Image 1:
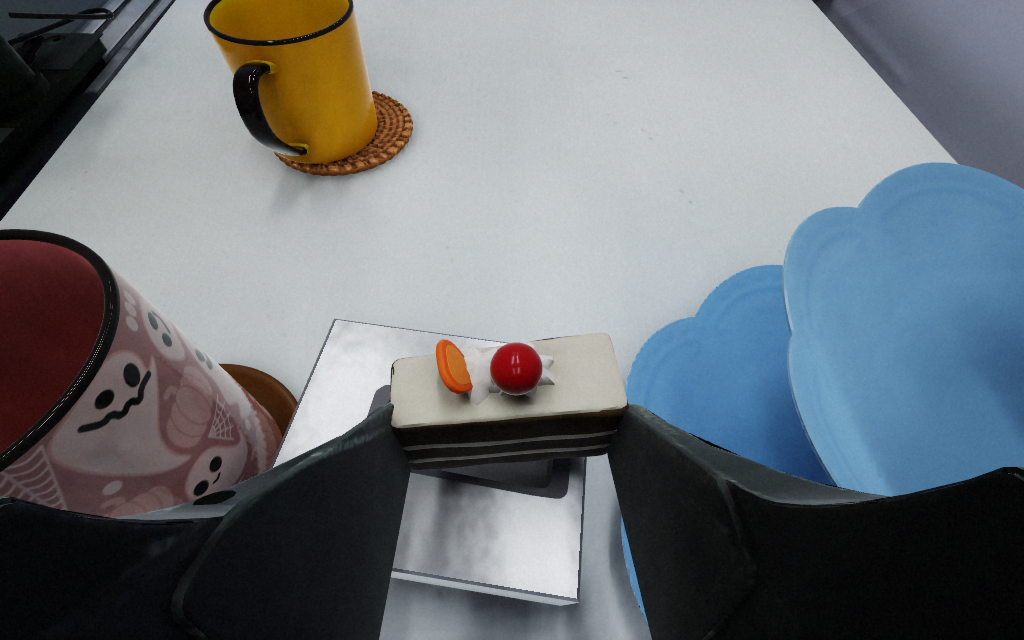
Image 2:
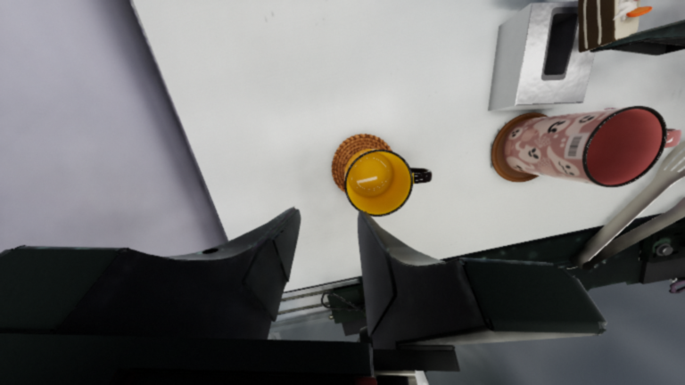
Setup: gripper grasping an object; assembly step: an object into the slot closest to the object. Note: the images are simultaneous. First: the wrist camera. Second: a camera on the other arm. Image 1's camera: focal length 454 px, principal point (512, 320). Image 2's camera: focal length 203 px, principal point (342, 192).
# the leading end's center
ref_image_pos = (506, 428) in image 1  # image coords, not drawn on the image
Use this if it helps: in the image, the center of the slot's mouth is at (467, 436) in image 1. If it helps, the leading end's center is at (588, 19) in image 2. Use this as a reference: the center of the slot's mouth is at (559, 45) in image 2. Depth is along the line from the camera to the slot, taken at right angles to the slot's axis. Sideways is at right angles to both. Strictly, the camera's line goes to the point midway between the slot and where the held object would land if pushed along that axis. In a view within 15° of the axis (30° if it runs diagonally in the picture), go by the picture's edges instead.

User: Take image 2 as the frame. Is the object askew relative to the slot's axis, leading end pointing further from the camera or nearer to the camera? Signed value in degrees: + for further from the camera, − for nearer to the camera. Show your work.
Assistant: If it were straight, the object would be seen about 49° from end-on
It's seen about 47° from end-on
Its back end leans 49 - 47 = 2° nearer to the camera, so its leading end points further from the camera
Answer: 2

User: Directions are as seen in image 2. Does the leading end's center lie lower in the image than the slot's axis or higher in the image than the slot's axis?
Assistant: higher

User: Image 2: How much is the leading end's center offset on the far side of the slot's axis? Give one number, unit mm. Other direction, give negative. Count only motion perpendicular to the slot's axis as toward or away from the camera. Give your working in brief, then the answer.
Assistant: Image 2: leading end at (588, 19), slot at (559, 45)
Image 1: leading end at (506, 428), slot at (467, 436)
Let g be the gap along the axis, d the offset away from image 2's camera, and s the offset downward in image 2
s ≈ -13.2 mm
In image 2 it looks 23.5 mm out along the axis: 0.72 g + 0.69 d + 0.01 s = 23.5
In image 1 it looks 0.3 mm out along the axis: 0.33 g - 0.94 d - 0.03 s = 0.3
Solving: g = 24.5 mm, d = 8.7 mm
Answer: 8.7

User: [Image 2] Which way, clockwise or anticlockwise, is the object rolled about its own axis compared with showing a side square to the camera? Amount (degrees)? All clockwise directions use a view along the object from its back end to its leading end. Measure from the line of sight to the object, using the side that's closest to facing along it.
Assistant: clockwise, 8°

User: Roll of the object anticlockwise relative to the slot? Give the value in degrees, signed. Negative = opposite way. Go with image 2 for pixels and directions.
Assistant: 14
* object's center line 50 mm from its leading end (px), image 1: (506, 350)
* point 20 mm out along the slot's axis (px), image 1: (464, 418)
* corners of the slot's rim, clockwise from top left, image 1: (392, 388), (557, 412), (550, 489), (369, 461)
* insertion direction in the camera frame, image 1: [-0.03, 0.55, 0.84]
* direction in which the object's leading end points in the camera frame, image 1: [-0.01, 0.59, 0.81]
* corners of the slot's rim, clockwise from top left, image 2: (553, 13), (578, 12), (565, 74), (542, 75)
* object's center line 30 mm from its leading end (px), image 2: (622, 3)
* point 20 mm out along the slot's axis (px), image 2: (577, 37)
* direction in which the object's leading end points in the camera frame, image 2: [0.03, -0.27, 0.96]
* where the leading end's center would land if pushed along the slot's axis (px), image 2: (565, 30)
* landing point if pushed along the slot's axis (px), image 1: (505, 450)
